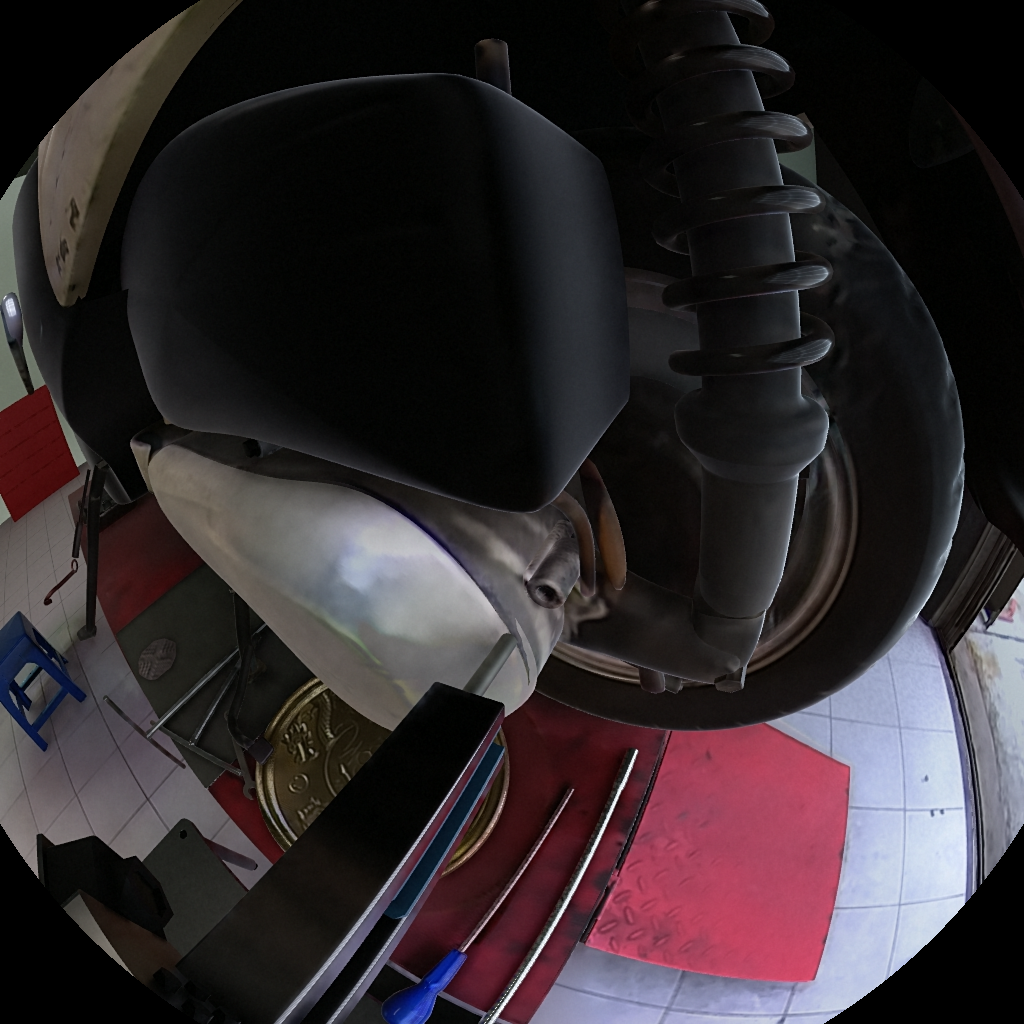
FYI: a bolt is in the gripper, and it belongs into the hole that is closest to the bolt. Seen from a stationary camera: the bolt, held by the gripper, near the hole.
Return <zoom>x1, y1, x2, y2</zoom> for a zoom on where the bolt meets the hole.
<zoom>440, 570, 610, 740</zoom>
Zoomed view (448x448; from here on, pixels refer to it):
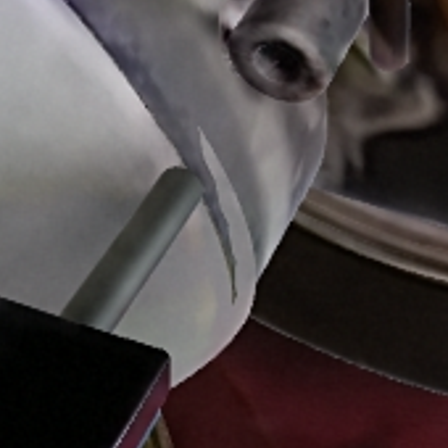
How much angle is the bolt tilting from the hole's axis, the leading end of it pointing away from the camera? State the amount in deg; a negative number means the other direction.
11
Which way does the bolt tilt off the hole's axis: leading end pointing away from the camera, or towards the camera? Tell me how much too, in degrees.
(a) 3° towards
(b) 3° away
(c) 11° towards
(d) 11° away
d
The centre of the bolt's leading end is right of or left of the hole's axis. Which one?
left
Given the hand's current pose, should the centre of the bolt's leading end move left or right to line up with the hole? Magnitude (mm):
right, 1.6 mm
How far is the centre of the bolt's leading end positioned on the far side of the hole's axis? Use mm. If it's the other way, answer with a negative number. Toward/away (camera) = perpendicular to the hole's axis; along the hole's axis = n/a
4.4
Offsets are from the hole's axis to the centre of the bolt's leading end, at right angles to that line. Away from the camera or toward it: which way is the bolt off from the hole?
away
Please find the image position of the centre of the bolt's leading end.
[184, 182]
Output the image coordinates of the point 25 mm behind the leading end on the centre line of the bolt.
[91, 316]
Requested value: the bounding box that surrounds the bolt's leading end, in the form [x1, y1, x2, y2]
[162, 164, 206, 200]
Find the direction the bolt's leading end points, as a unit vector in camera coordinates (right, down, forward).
[0.40, -0.37, 0.84]
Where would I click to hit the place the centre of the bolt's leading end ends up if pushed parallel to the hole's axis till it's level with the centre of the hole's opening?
[254, 75]
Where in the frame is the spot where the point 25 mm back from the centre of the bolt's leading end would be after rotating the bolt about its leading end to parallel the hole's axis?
[80, 334]
